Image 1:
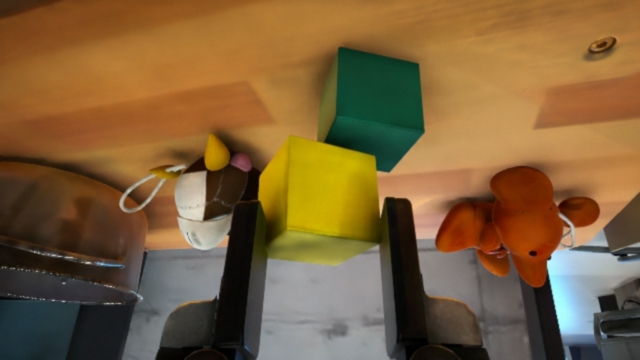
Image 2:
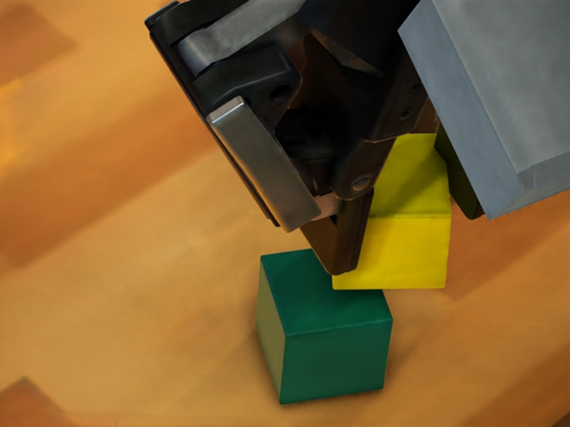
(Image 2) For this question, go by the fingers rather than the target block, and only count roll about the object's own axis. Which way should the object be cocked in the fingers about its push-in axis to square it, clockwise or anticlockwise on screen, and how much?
anticlockwise, 27°

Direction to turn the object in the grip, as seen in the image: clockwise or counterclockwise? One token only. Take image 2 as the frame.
counterclockwise

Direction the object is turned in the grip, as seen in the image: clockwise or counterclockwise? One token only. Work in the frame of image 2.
clockwise

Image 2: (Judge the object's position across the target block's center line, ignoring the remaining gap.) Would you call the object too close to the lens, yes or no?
No

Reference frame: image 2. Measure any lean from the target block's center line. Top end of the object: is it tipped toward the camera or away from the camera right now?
toward

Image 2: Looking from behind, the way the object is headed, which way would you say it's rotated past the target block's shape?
Clockwise.

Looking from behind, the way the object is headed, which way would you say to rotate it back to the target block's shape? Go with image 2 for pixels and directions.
Counterclockwise.

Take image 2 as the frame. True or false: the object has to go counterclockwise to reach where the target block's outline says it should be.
True.

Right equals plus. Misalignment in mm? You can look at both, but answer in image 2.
14 mm

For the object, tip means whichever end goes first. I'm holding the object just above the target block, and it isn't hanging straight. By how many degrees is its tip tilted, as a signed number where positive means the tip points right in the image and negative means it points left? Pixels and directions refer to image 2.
3°

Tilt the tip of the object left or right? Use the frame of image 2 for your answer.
Left

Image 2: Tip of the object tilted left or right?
Right
